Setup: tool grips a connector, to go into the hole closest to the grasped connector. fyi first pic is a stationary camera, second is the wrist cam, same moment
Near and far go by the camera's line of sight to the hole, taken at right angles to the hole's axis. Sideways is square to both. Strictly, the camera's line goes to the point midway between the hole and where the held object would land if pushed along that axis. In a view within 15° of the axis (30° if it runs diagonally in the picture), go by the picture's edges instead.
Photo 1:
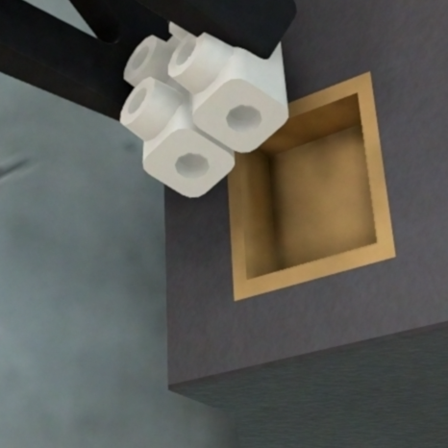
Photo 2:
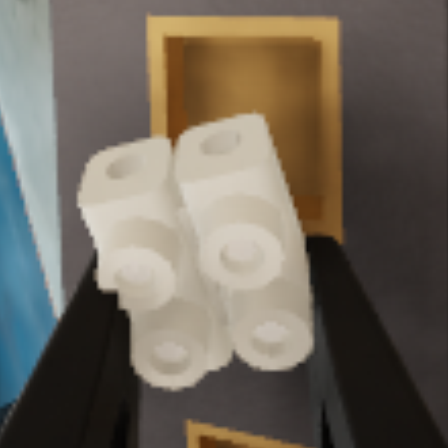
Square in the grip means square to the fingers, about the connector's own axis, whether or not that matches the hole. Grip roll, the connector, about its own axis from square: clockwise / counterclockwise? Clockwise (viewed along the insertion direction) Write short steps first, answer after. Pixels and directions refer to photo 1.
Across its leading end, its midline runs from (195, 148) to (288, 62)
Square in the fingers, that would run from (196, 135) to (288, 74)
So it's rolled about 15° counterclockwise
So: counterclockwise
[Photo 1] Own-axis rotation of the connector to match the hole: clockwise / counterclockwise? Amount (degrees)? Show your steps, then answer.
Across its leading end, its midline runs from (195, 148) to (288, 62)
Matched to the hole, that would run from (196, 136) to (288, 73)
So it's rolled about 14° counterclockwise
So: 14 degrees clockwise
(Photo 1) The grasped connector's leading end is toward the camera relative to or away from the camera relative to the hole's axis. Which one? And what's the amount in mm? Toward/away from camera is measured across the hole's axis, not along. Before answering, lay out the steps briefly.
Photo 1: leading end at (240, 106), hole at (302, 186)
Photo 2: leading end at (206, 216), hole at (241, 125)
Let g be the gap along the axis, d the offset away from photo 1's camera, and s the offset downward in photo 1
s ≈ -4.8 mm
In photo 1 it looks 13.5 mm out along the axis: 0.63 g + 0.77 d + 0.02 s = 13.5
In photo 2 it looks 3.7 mm across the axis (right is positive): 0.99 d + 0.11 s = 3.7
Solving: g = 16.4 mm, d = 4.3 mm
So: 4.3 mm away
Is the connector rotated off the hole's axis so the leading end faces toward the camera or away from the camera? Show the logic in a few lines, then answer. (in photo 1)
Leading end at (240, 106)
10 mm back along its center line: (186, 71)
If it were straight, that would be at (198, 78)
The difference has a component of 17.3 px away from the camera
At about 4.84 px/mm, that's 17.3 / 4.84 = 3.6 mm
Its rear end leans asin(3.6 / 10) = 21° that way, so its leading end points toward the camera
So: toward
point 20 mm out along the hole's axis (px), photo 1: (224, 136)
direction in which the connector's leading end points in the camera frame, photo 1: [0.81, 0.51, 0.29]
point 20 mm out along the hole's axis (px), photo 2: (199, 174)
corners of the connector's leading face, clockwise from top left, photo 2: (92, 152), (262, 110), (317, 277), (156, 310)
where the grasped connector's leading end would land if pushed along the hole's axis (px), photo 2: (238, 170)
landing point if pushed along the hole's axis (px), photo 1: (301, 147)
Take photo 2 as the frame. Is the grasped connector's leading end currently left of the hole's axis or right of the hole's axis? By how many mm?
0.3 mm left
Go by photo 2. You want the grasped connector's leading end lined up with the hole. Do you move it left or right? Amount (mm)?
0.3 mm right
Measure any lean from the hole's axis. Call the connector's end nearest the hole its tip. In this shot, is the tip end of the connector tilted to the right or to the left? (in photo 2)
It's tilted to the left.
